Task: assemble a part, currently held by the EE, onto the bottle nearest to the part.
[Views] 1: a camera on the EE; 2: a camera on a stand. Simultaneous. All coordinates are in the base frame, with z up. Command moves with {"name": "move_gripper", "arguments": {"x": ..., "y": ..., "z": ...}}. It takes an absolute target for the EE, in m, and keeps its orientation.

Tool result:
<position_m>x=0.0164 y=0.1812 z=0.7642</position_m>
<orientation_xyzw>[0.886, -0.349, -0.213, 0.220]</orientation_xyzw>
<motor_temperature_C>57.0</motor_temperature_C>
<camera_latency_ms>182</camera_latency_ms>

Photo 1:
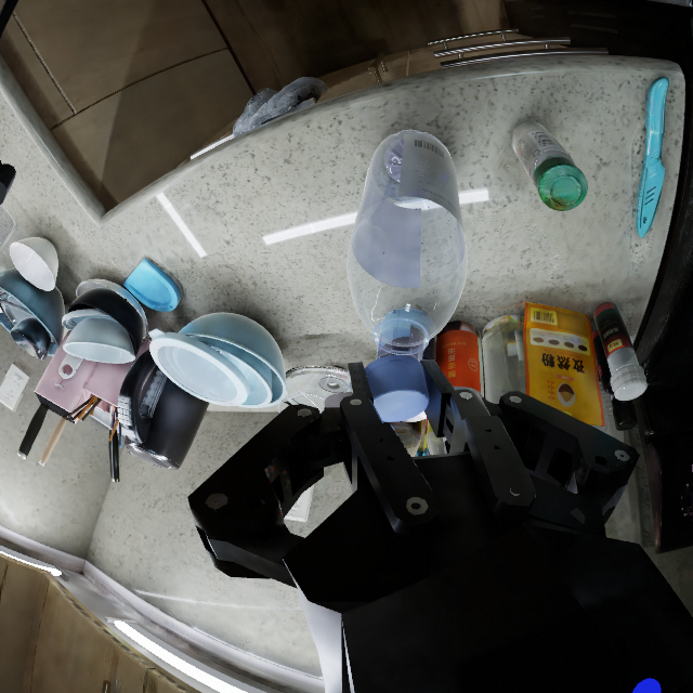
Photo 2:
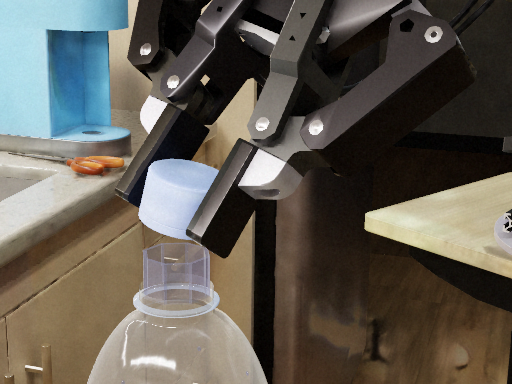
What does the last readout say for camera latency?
182 ms
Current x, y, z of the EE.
x=0.0164 y=0.1812 z=0.7642
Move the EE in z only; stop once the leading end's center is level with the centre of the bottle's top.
{"name": "move_gripper", "arguments": {"x": 0.0164, "y": 0.1812, "z": 0.7545}}
